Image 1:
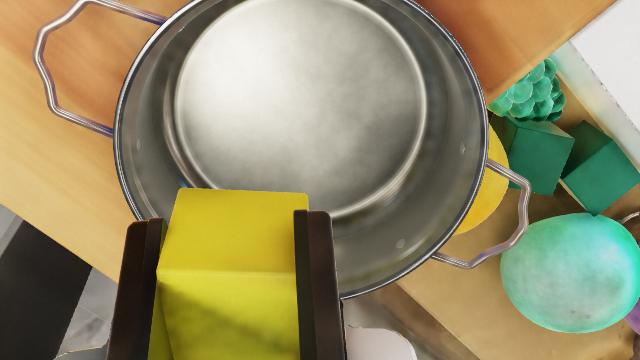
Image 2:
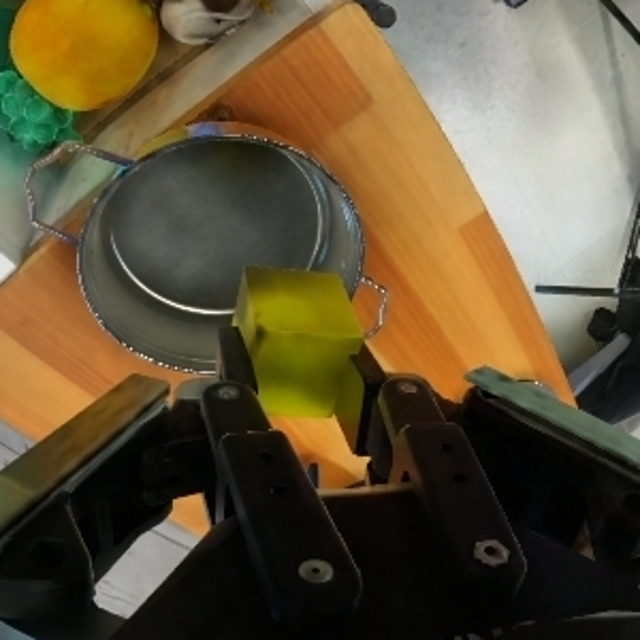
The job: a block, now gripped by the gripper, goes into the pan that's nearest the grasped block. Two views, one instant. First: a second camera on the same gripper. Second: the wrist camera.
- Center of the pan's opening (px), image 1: [303, 160]
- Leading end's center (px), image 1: [242, 245]
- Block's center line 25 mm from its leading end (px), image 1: [235, 320]
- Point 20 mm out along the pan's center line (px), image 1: [305, 199]
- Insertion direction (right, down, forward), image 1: [-0.05, -0.49, 0.87]
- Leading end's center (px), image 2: [281, 311]
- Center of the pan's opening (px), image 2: [223, 271]
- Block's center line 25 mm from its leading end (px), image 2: [295, 369]
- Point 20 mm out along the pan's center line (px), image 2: [227, 307]
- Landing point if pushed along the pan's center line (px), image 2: [268, 257]
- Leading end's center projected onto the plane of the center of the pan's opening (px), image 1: [248, 182]
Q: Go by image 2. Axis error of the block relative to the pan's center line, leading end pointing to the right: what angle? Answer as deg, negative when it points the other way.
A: -1
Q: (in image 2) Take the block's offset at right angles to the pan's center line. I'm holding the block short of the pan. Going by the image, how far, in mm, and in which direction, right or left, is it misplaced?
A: 16.0 mm, right
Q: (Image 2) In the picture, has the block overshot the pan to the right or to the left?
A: It has overshot to the right.
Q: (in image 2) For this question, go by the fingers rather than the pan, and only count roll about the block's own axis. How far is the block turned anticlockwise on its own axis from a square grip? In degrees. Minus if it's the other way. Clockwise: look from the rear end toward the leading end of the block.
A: -7
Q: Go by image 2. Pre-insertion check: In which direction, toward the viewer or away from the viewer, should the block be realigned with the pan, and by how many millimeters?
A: Away from the viewer, 2.4 mm
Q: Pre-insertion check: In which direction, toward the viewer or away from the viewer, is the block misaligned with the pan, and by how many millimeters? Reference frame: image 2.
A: Toward the viewer, 2.4 mm
